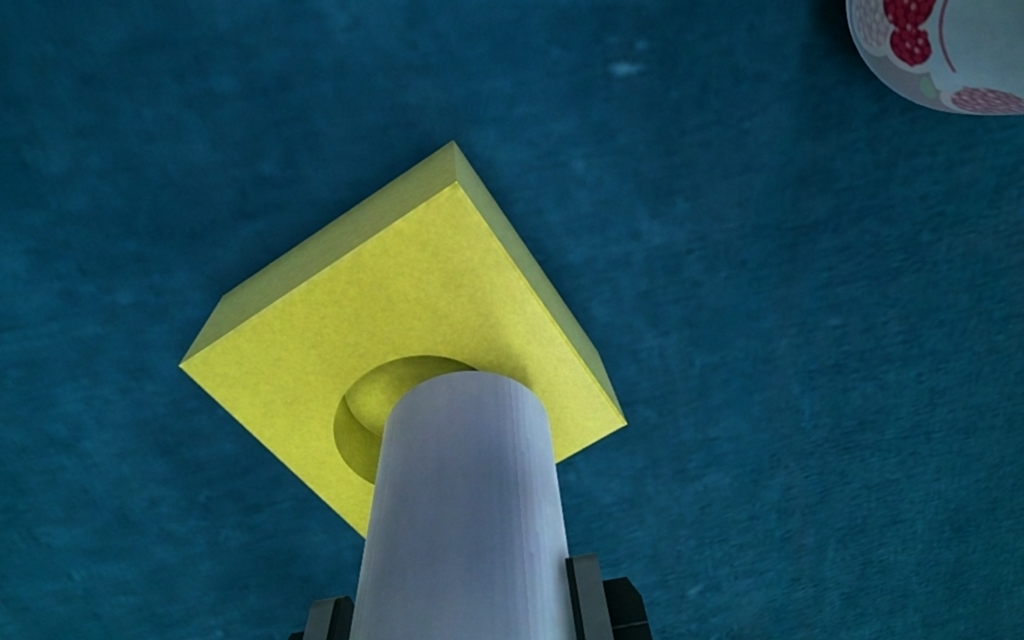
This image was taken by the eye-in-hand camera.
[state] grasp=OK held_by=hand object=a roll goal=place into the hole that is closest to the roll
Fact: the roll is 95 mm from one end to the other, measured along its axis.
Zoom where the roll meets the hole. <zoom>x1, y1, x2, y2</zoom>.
<zoom>160, 110, 690, 640</zoom>
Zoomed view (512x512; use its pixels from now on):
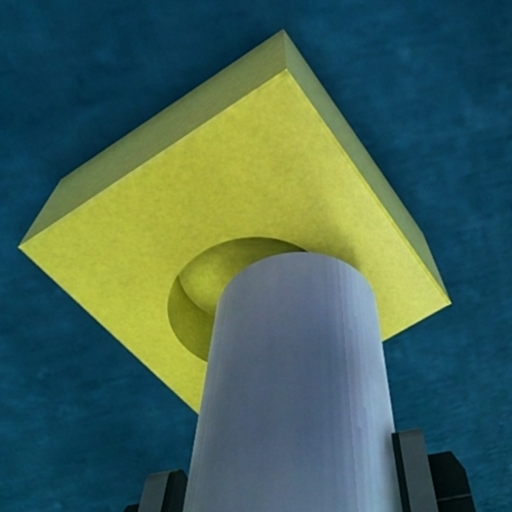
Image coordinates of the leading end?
(296, 315)
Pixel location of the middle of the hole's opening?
(252, 307)
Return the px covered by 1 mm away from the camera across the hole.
2.6
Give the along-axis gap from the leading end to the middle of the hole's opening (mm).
11.1 mm
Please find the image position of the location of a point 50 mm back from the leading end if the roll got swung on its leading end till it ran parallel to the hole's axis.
(304, 450)
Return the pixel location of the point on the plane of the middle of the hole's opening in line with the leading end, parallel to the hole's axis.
(295, 293)
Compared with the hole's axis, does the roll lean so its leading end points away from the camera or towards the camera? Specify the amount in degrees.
Towards, 4°
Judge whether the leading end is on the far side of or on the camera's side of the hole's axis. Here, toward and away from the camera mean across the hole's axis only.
Camera's side
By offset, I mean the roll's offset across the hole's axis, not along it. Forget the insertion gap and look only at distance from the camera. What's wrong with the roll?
Too close to the camera.
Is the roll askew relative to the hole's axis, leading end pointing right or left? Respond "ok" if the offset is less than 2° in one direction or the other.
Right
